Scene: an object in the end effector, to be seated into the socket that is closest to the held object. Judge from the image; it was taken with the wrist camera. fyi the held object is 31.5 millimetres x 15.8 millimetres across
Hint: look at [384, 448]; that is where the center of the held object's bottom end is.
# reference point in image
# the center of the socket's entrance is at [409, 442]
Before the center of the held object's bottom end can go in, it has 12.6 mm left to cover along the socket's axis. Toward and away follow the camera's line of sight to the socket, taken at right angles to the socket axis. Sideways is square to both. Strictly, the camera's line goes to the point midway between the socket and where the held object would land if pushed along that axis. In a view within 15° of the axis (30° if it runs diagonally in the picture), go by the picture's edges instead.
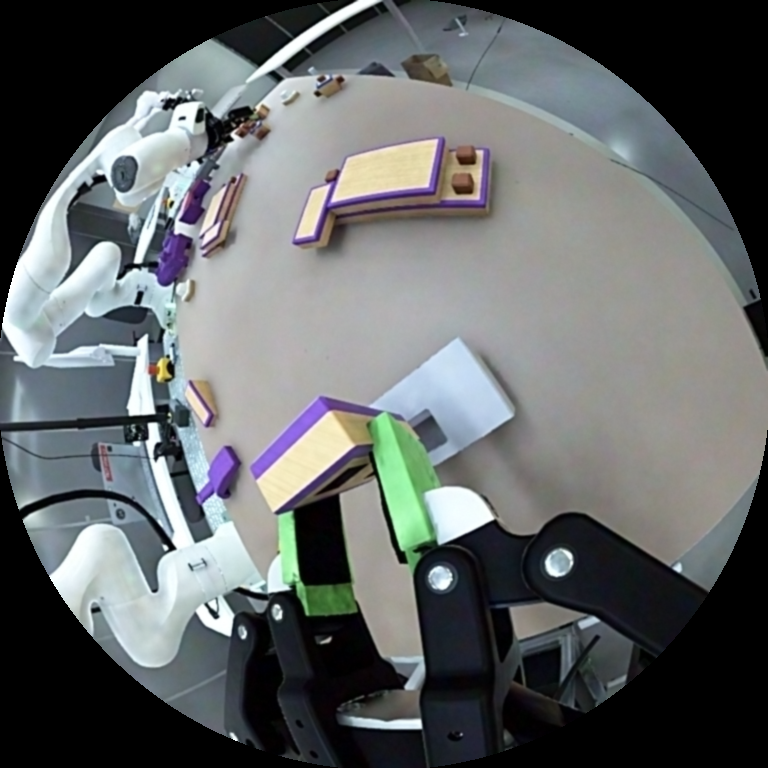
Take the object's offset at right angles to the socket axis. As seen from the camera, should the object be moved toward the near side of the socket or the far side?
near
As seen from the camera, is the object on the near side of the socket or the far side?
far
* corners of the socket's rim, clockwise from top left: [374, 443], [427, 407], [448, 441], [393, 474]
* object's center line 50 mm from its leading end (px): [323, 457]
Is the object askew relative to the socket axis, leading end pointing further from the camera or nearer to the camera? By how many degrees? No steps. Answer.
further, 11 deg
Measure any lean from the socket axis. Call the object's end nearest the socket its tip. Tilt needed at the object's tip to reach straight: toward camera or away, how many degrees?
Toward, 11°
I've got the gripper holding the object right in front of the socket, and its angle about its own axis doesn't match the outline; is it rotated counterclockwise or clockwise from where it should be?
It's rotated 8° counterclockwise from where it should be.
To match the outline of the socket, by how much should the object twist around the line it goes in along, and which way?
Clockwise, 8°.
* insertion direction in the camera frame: [0.47, 0.02, 0.88]
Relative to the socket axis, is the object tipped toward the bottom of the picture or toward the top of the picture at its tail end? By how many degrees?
up, 4 deg
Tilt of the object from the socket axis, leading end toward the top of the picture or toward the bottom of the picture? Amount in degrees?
down, 4 deg
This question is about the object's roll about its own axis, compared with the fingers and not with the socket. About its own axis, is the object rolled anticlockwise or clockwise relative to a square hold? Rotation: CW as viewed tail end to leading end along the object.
anticlockwise
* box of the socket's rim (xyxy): [374, 407, 448, 474]
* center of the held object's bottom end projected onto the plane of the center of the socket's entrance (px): [396, 443]
